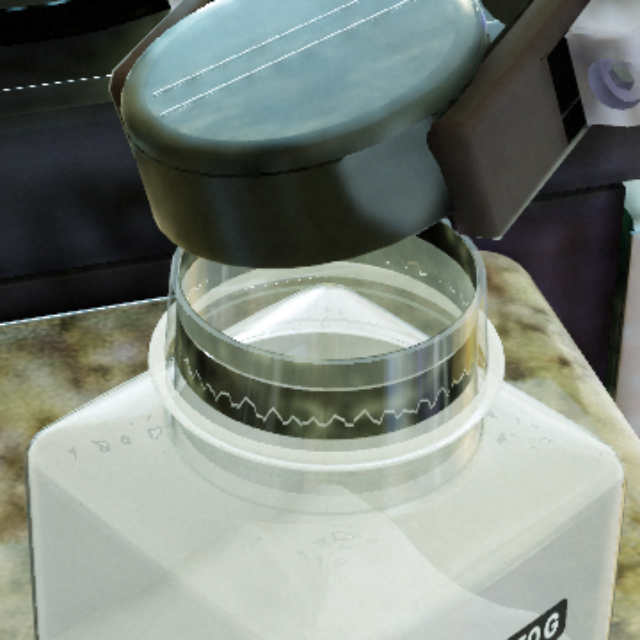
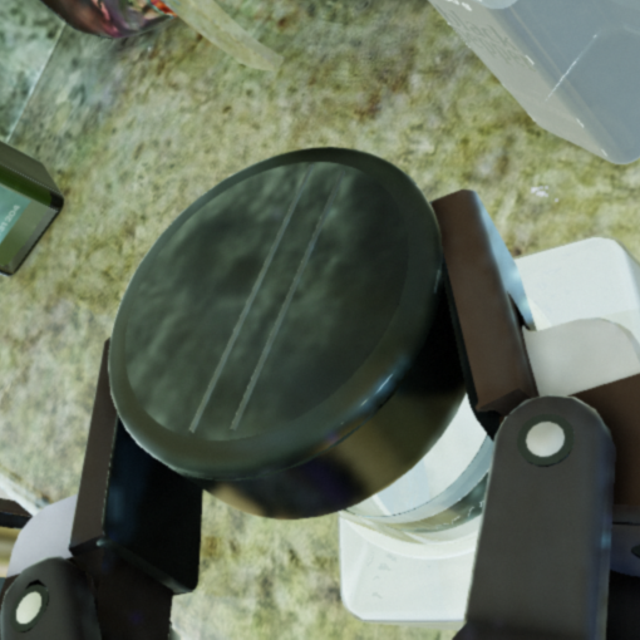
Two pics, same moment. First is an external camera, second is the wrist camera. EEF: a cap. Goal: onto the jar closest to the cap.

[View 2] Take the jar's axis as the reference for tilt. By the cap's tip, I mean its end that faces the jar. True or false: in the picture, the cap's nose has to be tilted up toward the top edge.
True
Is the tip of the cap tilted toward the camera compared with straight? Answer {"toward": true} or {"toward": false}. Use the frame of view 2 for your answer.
{"toward": false}
